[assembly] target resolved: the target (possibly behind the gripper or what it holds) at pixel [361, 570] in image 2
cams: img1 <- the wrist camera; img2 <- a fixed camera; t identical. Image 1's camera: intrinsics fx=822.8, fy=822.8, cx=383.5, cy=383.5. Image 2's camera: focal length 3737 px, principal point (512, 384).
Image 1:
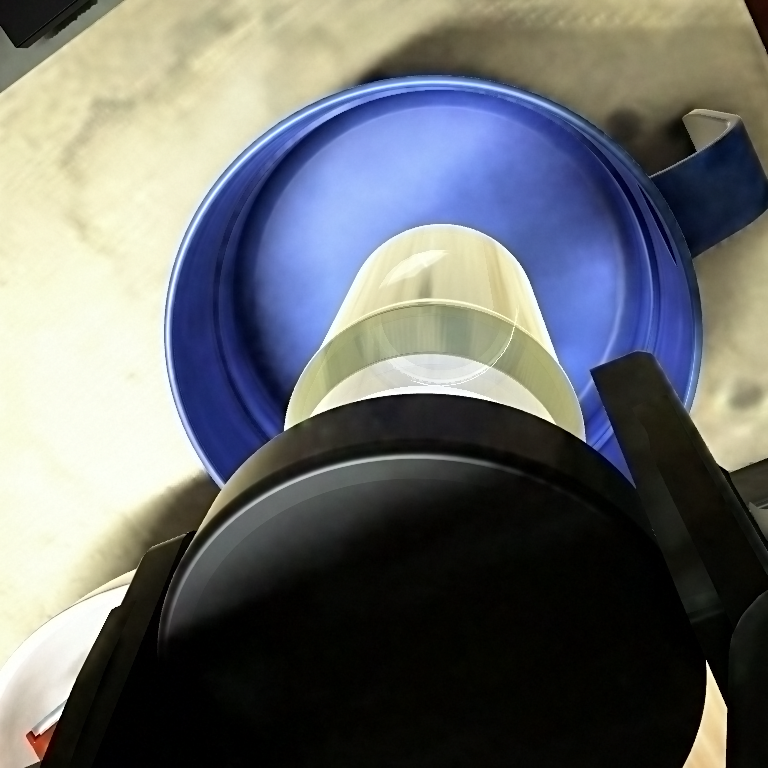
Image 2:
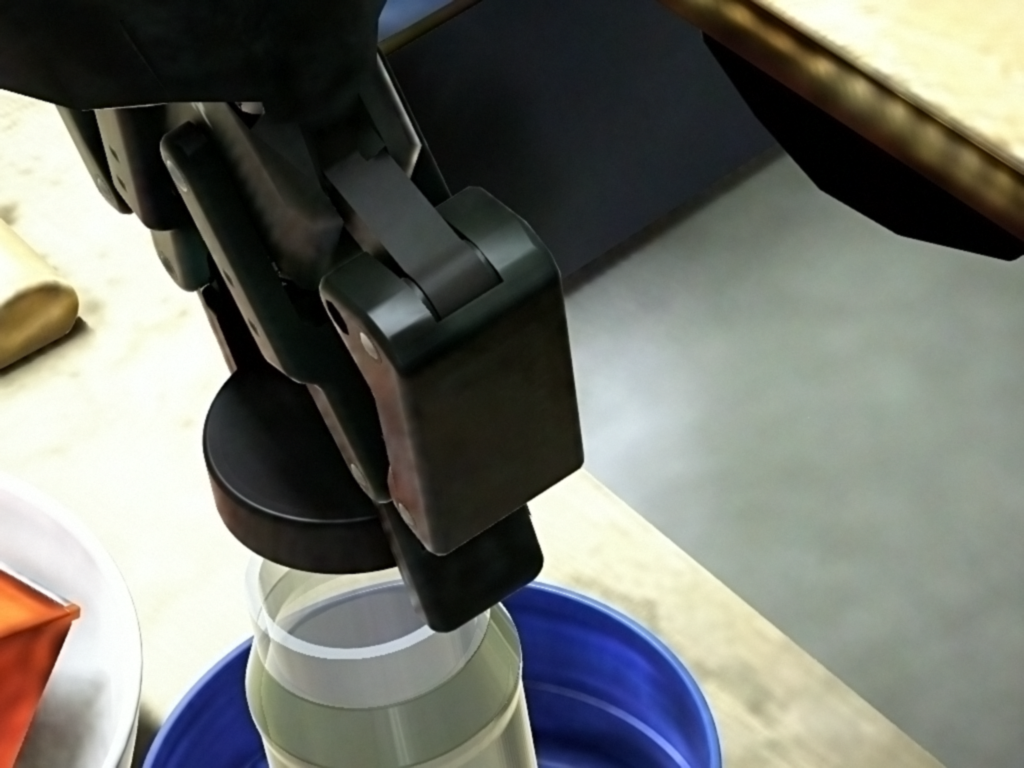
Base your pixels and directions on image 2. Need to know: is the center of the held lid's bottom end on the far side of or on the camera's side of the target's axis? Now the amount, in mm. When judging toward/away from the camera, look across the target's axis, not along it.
camera's side, 1.2 mm
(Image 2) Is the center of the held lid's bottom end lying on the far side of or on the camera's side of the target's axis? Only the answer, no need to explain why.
camera's side
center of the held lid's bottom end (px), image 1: (428, 617)
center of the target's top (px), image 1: (427, 526)
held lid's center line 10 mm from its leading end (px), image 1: (423, 684)
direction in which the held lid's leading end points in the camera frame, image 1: [0.09, -0.36, 0.93]
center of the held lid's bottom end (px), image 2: (363, 466)
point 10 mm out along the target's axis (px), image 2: (352, 529)
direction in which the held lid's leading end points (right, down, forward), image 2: [0.13, 0.73, 0.67]
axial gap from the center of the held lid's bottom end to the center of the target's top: 24.8 mm
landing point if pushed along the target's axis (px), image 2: (385, 570)
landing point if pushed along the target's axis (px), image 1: (434, 500)
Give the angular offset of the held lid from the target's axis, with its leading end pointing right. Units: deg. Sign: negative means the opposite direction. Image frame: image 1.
1
